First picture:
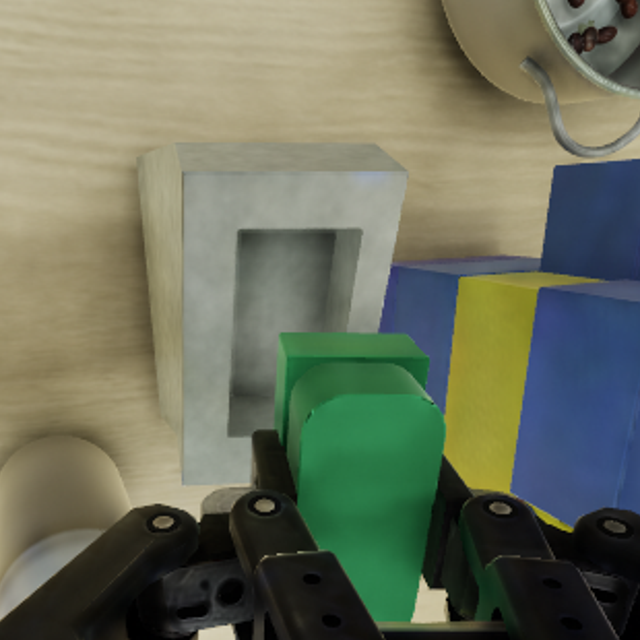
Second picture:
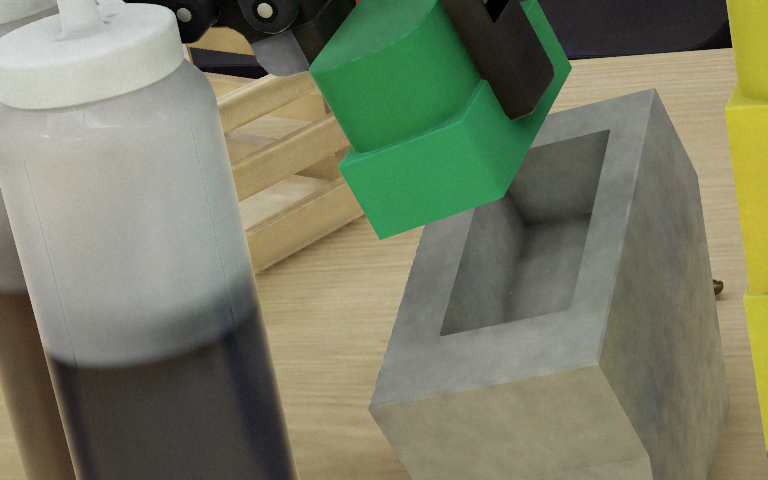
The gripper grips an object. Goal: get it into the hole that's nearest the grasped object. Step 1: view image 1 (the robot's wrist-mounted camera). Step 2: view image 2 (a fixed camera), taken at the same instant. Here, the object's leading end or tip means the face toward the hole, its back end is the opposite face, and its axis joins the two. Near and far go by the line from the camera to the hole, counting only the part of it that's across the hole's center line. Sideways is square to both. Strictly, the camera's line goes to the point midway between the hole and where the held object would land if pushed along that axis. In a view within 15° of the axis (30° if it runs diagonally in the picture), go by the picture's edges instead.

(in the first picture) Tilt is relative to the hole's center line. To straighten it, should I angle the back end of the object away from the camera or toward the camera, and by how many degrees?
Away from the camera, 13 degrees
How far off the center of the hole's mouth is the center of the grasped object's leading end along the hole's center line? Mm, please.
34.5 mm
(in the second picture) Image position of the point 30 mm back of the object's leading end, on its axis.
(415, 35)
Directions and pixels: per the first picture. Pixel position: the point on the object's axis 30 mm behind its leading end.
(353, 509)
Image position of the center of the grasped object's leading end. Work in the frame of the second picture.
(479, 150)
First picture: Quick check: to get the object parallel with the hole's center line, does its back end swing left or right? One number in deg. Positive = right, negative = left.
1
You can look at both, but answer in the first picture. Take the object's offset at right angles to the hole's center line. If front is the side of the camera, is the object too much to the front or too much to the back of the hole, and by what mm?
Too much to the back, 15.0 mm.
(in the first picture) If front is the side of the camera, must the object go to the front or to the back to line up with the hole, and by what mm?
To the front, 15.0 mm.
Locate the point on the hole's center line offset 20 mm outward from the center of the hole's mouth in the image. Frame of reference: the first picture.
(303, 378)
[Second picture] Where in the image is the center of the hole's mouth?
(527, 229)
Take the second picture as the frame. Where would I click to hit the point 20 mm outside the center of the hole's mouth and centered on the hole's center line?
(492, 166)
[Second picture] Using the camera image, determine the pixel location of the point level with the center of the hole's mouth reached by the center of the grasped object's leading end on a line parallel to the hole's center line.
(541, 263)
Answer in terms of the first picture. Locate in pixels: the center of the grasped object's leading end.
(332, 452)
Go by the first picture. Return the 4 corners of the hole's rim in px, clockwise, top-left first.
(237, 228), (363, 227), (330, 433), (227, 437)
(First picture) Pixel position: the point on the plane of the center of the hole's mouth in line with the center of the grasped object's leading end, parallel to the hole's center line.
(304, 383)
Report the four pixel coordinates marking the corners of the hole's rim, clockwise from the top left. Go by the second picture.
(489, 158), (610, 128), (570, 309), (438, 336)
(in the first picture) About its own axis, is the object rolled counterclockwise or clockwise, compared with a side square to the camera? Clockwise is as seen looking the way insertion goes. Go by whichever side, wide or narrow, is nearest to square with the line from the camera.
clockwise
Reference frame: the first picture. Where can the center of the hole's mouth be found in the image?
(288, 342)
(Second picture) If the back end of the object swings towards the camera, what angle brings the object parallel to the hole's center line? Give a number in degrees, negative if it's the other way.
13
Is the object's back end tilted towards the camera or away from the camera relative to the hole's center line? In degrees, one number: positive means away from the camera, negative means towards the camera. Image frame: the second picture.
13
